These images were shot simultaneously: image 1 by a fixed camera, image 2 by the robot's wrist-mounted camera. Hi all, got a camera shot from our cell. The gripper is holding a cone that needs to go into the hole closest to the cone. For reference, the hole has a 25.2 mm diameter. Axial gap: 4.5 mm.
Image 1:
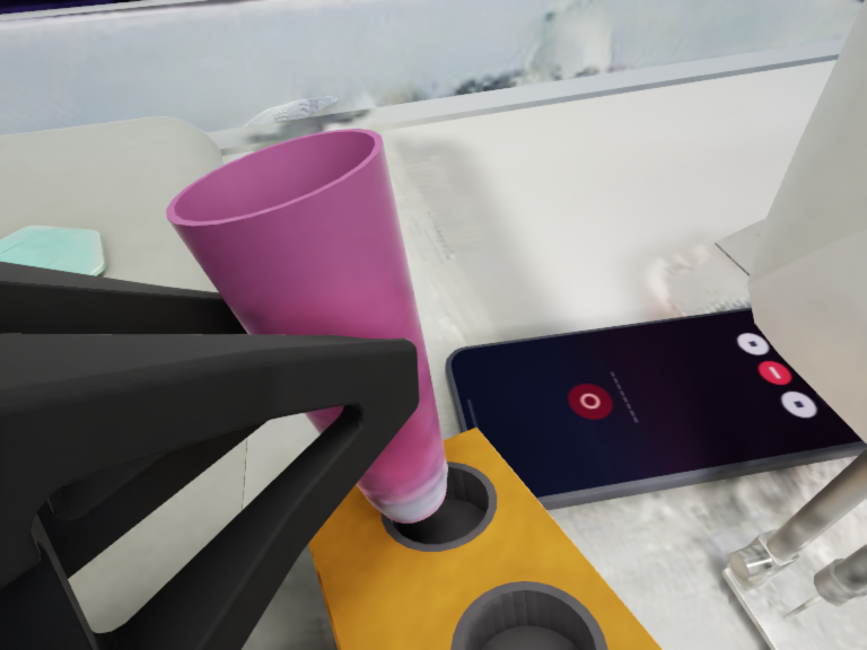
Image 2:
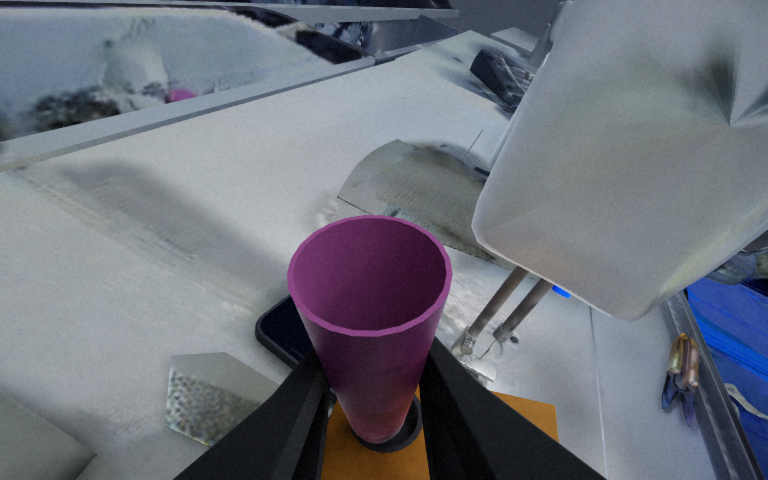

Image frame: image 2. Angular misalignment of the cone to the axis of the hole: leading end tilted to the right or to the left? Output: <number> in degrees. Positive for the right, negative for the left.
-1
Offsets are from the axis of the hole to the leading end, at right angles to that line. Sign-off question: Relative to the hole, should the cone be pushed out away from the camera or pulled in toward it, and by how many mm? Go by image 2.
Out away from the camera, 4.4 mm
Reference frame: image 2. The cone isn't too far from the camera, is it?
No, it isn't.
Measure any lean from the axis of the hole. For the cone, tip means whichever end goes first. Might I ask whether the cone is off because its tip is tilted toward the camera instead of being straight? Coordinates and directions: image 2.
No
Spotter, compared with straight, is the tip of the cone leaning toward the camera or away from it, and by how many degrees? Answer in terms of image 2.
Away from the camera, 9°
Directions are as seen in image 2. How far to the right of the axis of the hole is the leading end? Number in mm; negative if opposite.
-3.7
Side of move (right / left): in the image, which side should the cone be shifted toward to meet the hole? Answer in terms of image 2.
Right
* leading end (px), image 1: (413, 493)
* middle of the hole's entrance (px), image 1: (438, 502)
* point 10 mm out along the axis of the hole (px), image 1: (432, 473)
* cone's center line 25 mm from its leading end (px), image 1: (383, 424)
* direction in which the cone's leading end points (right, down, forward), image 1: [0.24, 0.79, 0.56]
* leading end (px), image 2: (377, 419)
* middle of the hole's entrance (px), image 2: (386, 414)
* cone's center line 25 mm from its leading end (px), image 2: (376, 389)
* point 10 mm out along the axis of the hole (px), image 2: (385, 399)
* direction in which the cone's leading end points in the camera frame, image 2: [0.00, 0.74, 0.68]
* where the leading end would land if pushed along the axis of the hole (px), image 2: (377, 425)
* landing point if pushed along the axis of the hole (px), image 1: (416, 506)
